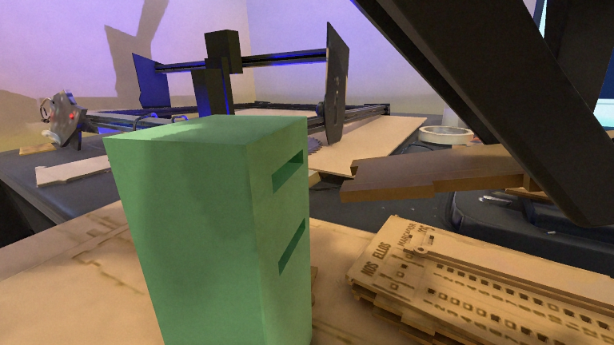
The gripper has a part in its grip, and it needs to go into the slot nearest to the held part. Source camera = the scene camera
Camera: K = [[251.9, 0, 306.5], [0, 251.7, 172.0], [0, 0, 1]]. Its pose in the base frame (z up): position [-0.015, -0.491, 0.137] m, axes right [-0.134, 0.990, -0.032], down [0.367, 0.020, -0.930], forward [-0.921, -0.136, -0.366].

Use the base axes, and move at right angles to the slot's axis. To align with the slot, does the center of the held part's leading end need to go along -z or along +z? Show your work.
Move toward the bottom of the picture ≈ -1.6 mm, along [0.37, -0.06, -0.93]
Move to the far side ≈ 5.7 mm, along [-0.92, 0.14, -0.38]
z: -1.6 × -0.93 + 5.7 × -0.38 = -0.7 mm
=> -z
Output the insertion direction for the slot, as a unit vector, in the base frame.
[-0.15, -0.99, 0.00]
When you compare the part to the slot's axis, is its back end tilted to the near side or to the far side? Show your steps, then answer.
If it were straight, the part would be seen about 84° from end-on
It's seen about 79° from end-on
Its back end leans 84 - 79 = 5° to the near side, so its leading end points to the far side
=> near side
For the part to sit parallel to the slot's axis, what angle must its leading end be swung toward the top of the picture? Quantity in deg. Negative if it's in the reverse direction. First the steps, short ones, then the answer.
Leading end at (347, 178)
30 mm back along its center line: (471, 166)
If it were straight, that would be at (469, 187)
The difference has a component of 20.8 px toward the top of the picture
At about 4.1 px/mm, that's 20.8 / 4.1 = 5.1 mm
Its back end leans asin(5.1 / 30) = 10° that way, so its leading end points toward the bottom of the picture
=> 10
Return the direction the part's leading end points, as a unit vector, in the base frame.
[-0.15, -0.97, -0.19]
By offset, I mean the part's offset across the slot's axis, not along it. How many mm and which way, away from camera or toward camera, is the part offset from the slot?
5.7 mm toward the camera.
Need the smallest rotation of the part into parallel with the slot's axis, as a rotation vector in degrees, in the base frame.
[-11, 2, 1]
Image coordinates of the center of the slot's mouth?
(290, 168)
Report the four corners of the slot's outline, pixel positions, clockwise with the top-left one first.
(271, 175), (303, 148), (303, 163), (272, 194)
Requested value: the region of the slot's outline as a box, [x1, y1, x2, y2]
[271, 148, 303, 194]
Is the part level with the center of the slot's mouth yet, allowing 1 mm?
no
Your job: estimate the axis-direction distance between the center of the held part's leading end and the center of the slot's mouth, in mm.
19.3
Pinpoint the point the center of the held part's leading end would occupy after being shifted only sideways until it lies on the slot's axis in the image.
(350, 172)
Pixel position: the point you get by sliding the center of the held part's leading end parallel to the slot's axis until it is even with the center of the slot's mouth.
(283, 172)
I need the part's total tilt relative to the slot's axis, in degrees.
11
